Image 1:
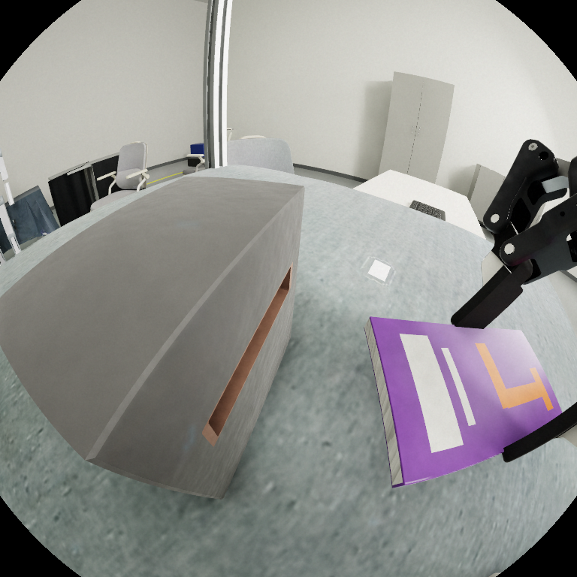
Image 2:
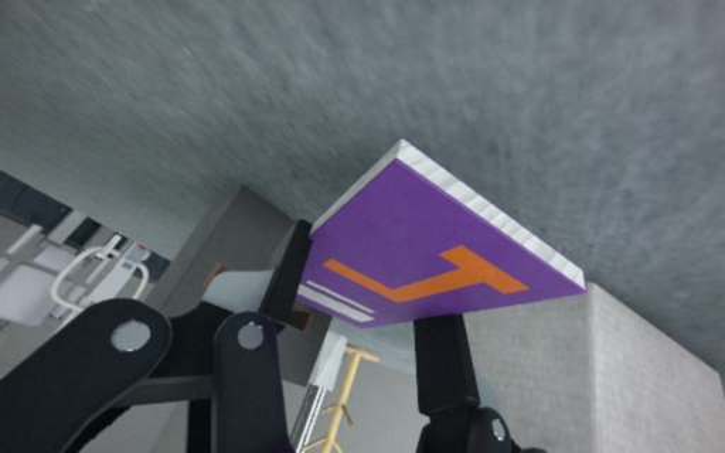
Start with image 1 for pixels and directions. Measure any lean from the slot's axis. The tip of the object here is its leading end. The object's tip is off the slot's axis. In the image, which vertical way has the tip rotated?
Down
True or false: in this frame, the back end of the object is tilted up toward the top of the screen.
True
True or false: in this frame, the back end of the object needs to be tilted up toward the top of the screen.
False
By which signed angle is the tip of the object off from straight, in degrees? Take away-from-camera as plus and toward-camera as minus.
-13.5°
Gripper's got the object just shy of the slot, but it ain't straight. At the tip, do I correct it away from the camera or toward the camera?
Away
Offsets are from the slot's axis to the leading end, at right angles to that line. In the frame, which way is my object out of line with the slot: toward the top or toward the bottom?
bottom
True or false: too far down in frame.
True
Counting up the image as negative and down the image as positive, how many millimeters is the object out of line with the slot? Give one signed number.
+7.6 mm
